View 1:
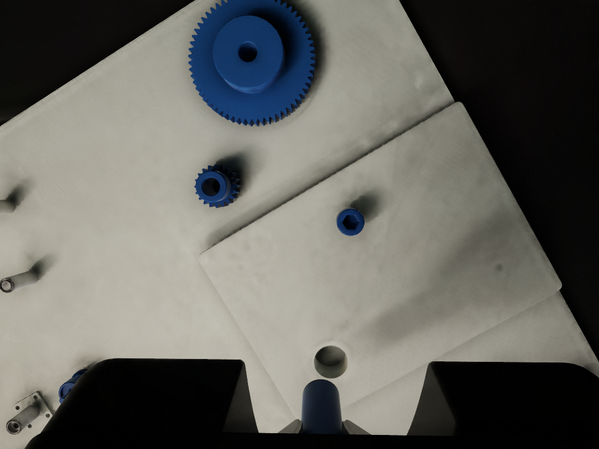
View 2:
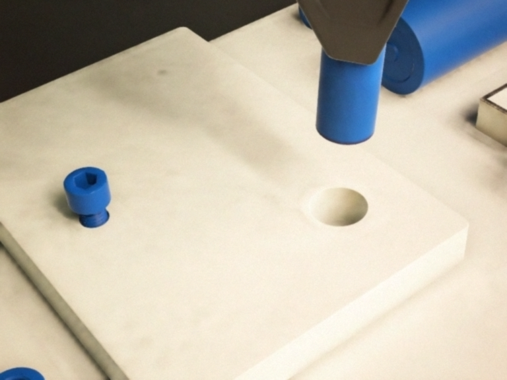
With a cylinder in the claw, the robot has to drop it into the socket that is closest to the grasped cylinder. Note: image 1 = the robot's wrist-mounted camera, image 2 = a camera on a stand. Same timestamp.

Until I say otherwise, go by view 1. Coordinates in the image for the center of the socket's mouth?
[331, 362]
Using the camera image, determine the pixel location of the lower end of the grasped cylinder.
[320, 395]
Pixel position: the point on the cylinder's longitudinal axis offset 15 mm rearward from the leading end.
[321, 417]
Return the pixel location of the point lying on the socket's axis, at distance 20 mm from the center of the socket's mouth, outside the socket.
[333, 380]
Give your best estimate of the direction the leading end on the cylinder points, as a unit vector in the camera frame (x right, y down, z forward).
[0.04, -0.16, 0.99]
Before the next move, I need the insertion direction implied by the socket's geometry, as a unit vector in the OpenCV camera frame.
[0.03, -0.09, 1.00]
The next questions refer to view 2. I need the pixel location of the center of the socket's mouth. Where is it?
[338, 205]
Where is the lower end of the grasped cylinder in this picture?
[345, 128]
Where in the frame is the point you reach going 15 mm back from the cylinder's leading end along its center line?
[349, 81]
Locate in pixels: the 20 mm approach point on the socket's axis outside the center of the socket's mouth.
[339, 153]
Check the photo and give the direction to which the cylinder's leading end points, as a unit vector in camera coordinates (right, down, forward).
[-0.02, 0.75, 0.66]
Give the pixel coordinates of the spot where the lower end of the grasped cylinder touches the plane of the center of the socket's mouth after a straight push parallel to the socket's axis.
[343, 219]
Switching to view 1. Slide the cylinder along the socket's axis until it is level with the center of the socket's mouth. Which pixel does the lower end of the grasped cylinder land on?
[319, 362]
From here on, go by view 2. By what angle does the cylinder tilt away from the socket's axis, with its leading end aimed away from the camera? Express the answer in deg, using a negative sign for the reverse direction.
-0.5
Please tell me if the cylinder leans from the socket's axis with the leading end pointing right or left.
Left
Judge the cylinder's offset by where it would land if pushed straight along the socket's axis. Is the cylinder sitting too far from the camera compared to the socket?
No
